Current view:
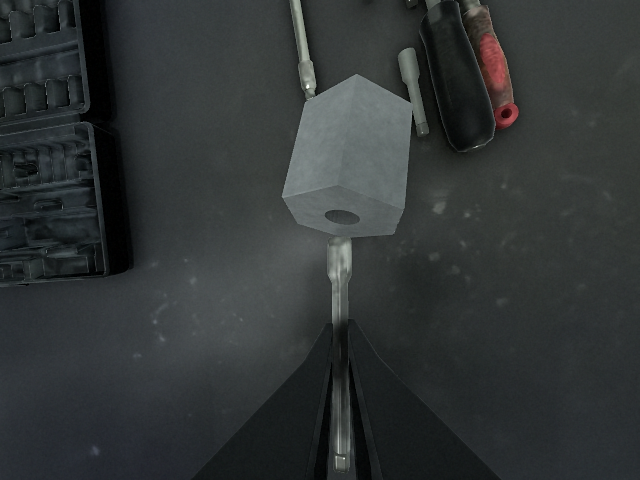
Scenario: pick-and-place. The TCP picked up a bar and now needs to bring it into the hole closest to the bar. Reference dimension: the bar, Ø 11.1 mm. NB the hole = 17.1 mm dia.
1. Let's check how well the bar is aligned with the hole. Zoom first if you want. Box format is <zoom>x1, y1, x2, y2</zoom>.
<zoom>250, 160, 430, 340</zoom>
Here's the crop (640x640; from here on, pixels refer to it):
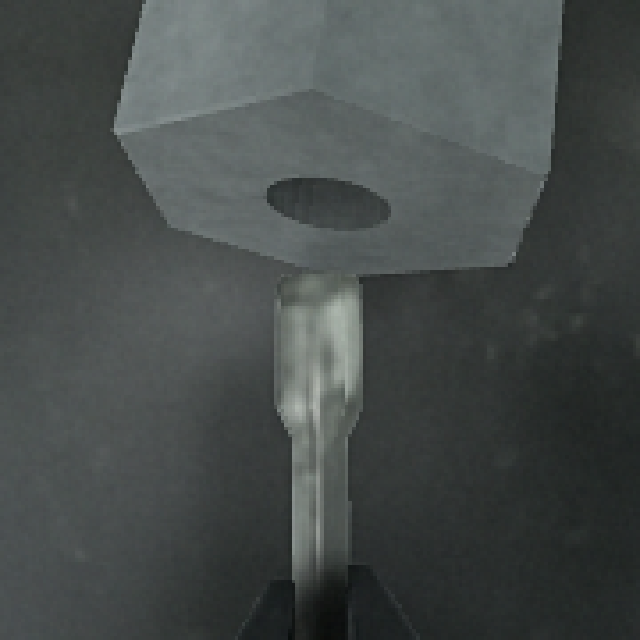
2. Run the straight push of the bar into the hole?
No. Tilt the bar's back end 10 degrees left and 10 degrees towards the camera, pivoting on its leading end. Then guide it straight in.
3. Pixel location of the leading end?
(317, 275)
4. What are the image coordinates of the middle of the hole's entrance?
(327, 205)
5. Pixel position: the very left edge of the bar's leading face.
(275, 276)
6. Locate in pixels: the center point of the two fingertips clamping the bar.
(320, 613)
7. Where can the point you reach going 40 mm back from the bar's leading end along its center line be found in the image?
(321, 591)
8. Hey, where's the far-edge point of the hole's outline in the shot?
(323, 228)
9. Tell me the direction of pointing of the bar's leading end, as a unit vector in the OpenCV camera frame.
[0.00, -0.99, 0.14]
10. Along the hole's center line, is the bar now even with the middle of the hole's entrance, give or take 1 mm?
no
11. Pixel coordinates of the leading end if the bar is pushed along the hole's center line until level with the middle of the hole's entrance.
(329, 204)
